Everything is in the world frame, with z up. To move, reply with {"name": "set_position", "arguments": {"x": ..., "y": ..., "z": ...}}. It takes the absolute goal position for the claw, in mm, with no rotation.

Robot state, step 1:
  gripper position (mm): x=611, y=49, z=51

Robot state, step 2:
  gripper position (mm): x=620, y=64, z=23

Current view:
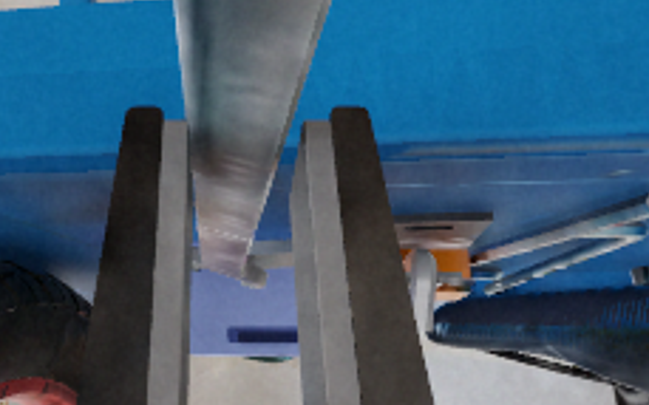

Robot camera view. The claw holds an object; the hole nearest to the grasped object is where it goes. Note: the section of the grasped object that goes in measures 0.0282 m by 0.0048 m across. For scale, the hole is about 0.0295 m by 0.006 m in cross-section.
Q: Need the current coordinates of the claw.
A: x=620, y=64, z=23
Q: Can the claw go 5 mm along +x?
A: {"name": "set_position", "arguments": {"x": 625, "y": 64, "z": 23}}
